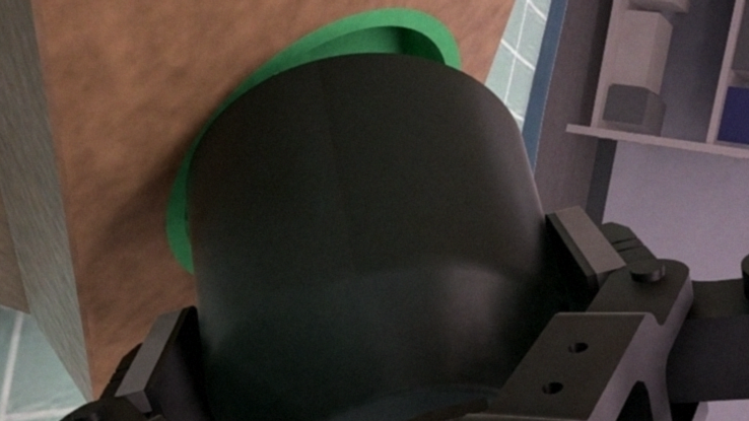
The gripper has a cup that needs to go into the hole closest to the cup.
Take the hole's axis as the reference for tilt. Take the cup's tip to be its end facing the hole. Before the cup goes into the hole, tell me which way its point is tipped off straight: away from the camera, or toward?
Away

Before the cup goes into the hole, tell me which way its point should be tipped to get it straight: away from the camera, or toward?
Toward

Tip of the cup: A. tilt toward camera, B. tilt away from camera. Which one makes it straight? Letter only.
A

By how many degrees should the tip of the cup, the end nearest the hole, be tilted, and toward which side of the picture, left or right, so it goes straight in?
22° to the left

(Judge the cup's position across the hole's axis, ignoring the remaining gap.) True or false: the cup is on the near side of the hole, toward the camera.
True

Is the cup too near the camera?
Yes
